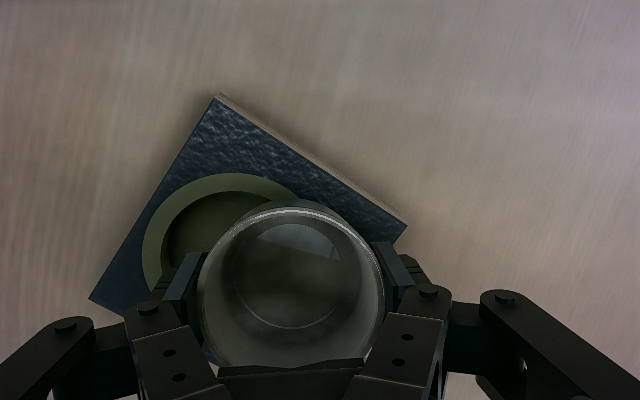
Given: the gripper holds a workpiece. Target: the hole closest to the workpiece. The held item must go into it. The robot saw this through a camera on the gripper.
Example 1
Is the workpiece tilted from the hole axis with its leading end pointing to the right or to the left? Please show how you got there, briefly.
Leading end at (291, 271)
30 mm back along its center line: (291, 293)
If it were straight, that would be at (293, 312)
The difference has a component of 3.7 px to the left
At about 3.17 px/mm, that's 3.7 / 3.17 = 1.2 mm
Its back end leans asin(1.2 / 30) = 2° that way, so its leading end points to the right
Answer: Right
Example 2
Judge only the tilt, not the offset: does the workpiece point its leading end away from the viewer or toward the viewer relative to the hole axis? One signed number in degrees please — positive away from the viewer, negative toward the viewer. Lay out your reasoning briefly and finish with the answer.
If it were straight, the workpiece would be seen about 26° from end-on
It's seen about 13° from end-on
Its back end leans 26 - 13 = 13° toward the viewer, so its leading end points away from the viewer
Answer: 13
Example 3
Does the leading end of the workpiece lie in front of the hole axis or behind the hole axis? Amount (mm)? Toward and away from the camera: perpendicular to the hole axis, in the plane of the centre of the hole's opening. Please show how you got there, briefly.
Leading end at (291, 271), hole at (235, 261)
Gap along the axis ≈ 11.9 mm
Pushed straight in, it lands at (291, 258)
Its miss has a component of 7.1 px toward the viewer
Scale that way ≈ 2.33 px/mm
Offset = 7.1 / 2.33 = 3.0 mm
Answer: 3.0 mm in front
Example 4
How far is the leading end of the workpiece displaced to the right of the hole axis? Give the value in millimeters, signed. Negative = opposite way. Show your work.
Leading end at (291, 271), hole at (235, 261)
Gap along the axis ≈ 11.9 mm
Pushed straight in, it lands at (291, 258)
Its miss has a component of 54.7 px to the right
Scale that way ≈ 2.54 px/mm
Offset = 54.7 / 2.54 = 21.5 mm
Answer: 21.5
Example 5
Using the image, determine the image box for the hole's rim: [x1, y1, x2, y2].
[160, 191, 308, 326]
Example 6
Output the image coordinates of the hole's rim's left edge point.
(160, 256)
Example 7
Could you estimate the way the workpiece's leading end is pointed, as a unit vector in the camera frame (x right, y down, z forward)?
[-0.06, -0.09, 0.99]
